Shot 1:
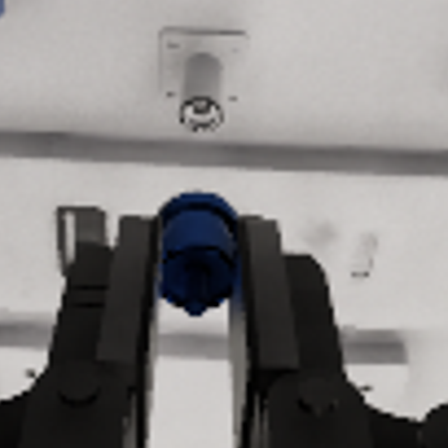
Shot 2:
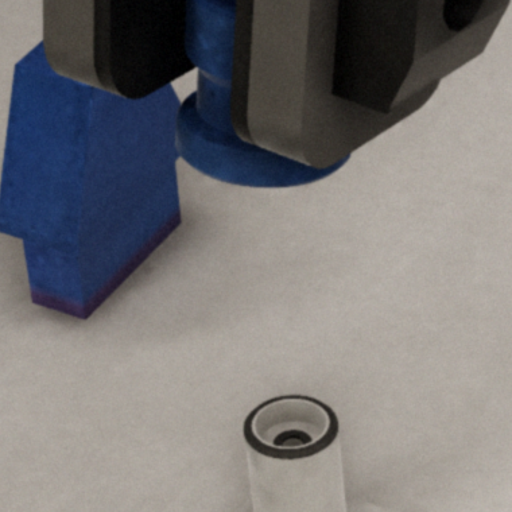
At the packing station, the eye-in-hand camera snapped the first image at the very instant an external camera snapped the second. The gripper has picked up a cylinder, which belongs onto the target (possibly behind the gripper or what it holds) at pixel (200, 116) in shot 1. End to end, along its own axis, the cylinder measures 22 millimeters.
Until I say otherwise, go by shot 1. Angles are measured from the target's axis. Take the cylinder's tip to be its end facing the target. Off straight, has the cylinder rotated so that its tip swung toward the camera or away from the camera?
Away from the camera
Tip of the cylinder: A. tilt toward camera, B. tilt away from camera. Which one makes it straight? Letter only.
A
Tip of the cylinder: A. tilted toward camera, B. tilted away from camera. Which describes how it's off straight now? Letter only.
B
